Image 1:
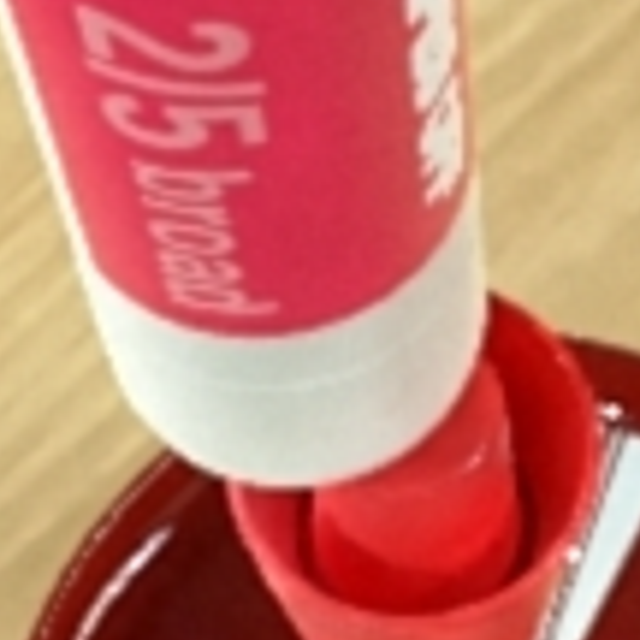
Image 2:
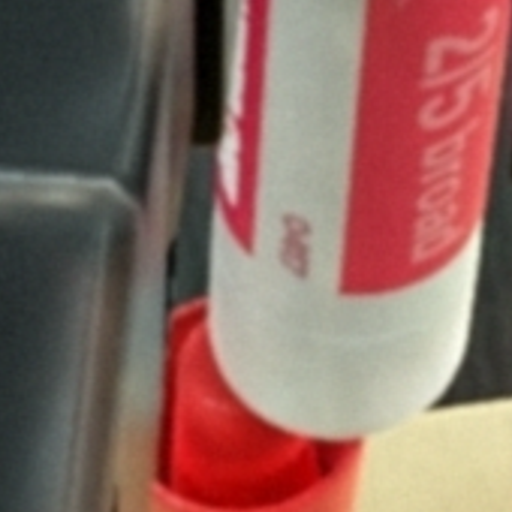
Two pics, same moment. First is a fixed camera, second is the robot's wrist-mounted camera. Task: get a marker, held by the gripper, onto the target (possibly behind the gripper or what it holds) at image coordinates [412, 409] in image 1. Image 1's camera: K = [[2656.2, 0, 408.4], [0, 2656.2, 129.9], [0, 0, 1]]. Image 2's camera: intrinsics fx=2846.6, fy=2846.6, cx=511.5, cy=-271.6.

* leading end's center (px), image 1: [297, 316]
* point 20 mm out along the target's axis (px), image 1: [402, 246]
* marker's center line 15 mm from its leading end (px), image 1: [269, 173]
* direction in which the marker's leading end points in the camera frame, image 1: [0.04, 0.48, 0.88]
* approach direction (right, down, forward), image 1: [0.02, 0.43, 0.90]
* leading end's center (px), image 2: [337, 331]
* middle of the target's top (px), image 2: [240, 358]
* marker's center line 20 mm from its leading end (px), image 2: [353, 160]
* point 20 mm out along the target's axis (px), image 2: [233, 183]
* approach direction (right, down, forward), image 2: [-0.04, 0.73, 0.68]
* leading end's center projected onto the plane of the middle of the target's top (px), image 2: [337, 344]
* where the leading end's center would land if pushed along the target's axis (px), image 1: [299, 328]
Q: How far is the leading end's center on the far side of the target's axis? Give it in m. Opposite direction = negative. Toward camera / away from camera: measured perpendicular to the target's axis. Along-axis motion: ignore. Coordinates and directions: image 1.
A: +0.0049
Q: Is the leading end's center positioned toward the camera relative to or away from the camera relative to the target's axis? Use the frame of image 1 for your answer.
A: away
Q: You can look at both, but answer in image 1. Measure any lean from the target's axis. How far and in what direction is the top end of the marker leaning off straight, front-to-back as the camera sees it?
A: 3.1° away from the camera
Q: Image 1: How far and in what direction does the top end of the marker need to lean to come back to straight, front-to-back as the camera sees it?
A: 3.1° toward the camera
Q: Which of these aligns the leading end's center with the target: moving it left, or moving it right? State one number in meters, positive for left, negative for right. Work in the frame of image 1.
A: -0.0050
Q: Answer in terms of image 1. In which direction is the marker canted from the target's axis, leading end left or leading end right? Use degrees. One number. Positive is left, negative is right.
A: -0.9
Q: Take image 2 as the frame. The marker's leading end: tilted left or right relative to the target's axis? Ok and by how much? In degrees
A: 2.9° left
